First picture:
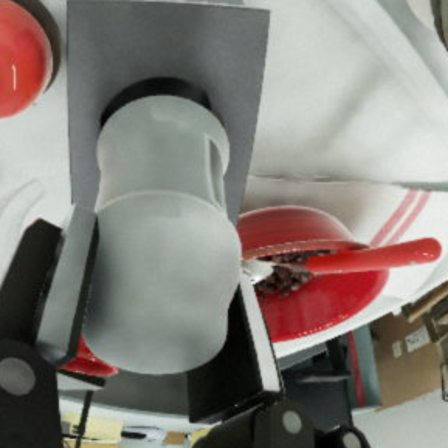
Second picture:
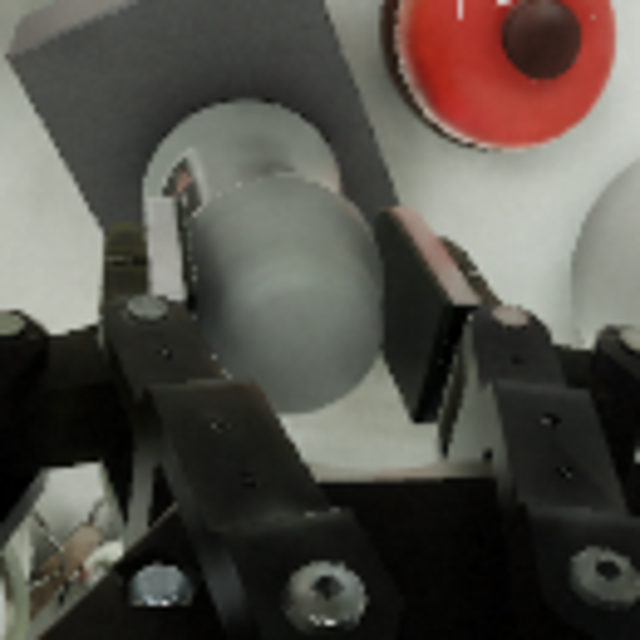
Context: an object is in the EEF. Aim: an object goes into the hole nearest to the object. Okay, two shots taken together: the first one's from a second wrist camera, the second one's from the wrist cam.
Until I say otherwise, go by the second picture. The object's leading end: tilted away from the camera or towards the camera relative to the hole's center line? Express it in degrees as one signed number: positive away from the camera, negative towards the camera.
9
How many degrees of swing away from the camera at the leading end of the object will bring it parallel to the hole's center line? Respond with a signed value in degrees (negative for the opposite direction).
-9
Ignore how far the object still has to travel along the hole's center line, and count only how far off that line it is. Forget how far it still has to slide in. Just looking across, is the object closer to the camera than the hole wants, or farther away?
closer
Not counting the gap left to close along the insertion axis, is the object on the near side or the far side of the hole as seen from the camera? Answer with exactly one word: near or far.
near
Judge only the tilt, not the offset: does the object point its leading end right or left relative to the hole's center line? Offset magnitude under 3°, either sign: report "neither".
left
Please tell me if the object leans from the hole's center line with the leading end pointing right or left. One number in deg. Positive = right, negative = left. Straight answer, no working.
-4
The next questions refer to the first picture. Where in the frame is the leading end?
(163, 154)
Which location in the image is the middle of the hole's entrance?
(161, 140)
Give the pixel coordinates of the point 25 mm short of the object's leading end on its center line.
(161, 202)
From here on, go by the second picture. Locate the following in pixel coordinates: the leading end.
(241, 196)
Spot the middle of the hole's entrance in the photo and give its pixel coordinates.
(243, 190)
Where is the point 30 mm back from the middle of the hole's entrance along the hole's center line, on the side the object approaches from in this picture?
(254, 261)
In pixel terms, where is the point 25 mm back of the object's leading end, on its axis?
(258, 238)
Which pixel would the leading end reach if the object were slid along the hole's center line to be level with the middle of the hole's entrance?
(239, 182)
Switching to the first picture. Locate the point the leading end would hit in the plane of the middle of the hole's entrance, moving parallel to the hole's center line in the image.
(161, 145)
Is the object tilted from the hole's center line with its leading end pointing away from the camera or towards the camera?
towards
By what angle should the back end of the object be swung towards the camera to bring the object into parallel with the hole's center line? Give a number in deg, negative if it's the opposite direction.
5
